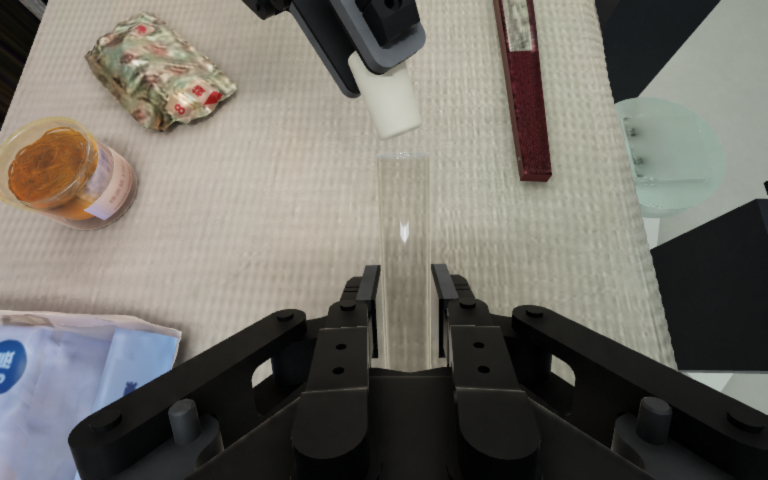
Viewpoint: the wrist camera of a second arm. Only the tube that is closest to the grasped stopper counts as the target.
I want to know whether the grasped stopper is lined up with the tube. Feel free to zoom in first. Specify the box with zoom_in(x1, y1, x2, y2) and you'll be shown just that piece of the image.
zoom_in(340, 40, 460, 160)
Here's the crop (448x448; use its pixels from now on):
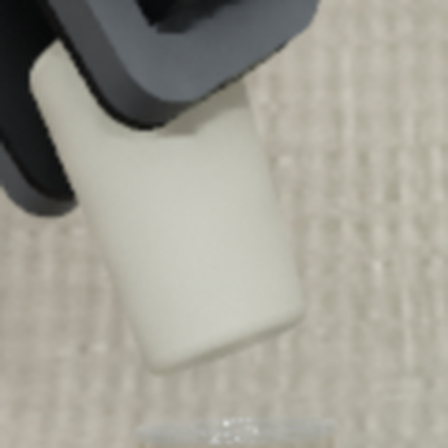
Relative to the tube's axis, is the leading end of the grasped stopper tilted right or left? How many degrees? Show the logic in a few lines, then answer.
Leading end at (230, 350)
20 mm back along its center line: (159, 144)
If it were straight, that would be at (224, 126)
The difference has a component of 66.0 px left
At about 10.69 px/mm, that's 66.0 / 10.69 = 6.2 mm
Its tail end leans asin(6.2 / 20) = 18° that way, so its leading end points right
=> 18 degrees right
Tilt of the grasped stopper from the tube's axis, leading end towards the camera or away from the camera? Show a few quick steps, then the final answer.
If it were straight, the grasped stopper would be seen about 89° from end-on
It's seen about 94° from end-on
Its tail end leans 94 - 89 = 5° away from the camera, so its leading end points towards the camera
=> Towards
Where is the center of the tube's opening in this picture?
(234, 423)
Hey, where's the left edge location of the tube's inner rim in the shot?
(145, 427)
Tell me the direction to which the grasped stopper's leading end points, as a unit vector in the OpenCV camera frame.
[0.34, 0.92, 0.18]
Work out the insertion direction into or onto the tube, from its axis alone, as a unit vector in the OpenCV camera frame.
[0.04, 0.96, 0.28]
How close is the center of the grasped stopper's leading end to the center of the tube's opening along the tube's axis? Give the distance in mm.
7.0 mm
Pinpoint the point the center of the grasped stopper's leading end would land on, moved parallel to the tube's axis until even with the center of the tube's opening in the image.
(232, 424)
